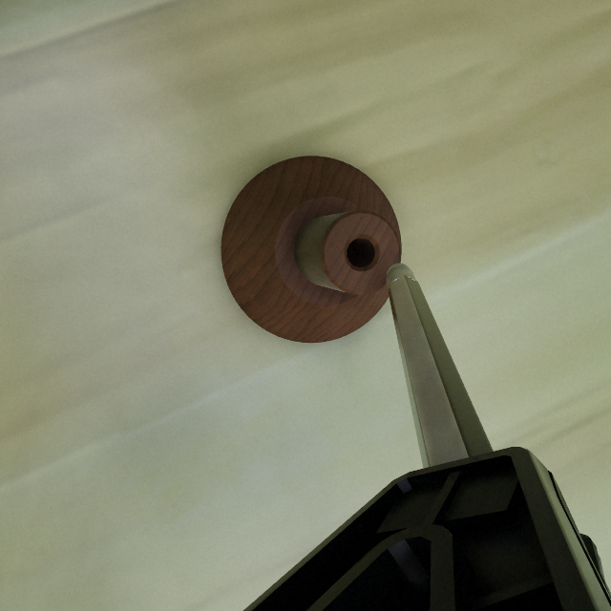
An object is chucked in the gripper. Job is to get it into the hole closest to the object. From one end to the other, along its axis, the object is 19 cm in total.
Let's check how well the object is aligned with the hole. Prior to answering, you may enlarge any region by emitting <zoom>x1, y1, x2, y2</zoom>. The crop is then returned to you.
<zoom>300, 190, 520, 410</zoom>
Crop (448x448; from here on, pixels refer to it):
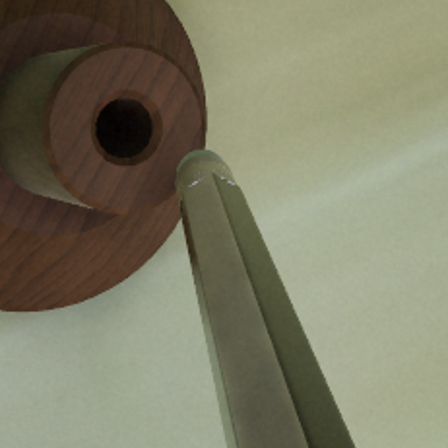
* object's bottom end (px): [201, 172]
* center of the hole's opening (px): [126, 128]
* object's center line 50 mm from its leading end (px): [234, 277]
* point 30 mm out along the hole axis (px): [203, 131]
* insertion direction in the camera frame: [-0.23, -0.10, 0.97]
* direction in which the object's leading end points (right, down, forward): [0.09, -0.25, 0.96]
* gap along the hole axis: 21 mm
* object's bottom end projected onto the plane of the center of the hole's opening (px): [147, 165]
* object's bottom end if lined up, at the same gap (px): [178, 130]
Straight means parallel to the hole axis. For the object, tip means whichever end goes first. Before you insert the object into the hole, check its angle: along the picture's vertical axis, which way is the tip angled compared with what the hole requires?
Up
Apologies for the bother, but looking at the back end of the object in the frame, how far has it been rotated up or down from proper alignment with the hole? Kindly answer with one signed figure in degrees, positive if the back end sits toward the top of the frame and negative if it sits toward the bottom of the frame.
-10°
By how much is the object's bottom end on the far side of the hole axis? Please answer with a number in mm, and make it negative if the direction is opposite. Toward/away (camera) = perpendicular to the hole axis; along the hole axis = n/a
4
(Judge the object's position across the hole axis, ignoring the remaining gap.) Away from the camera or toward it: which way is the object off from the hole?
away
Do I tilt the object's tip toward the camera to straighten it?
Yes.
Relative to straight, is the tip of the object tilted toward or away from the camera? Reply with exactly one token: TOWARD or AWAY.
AWAY
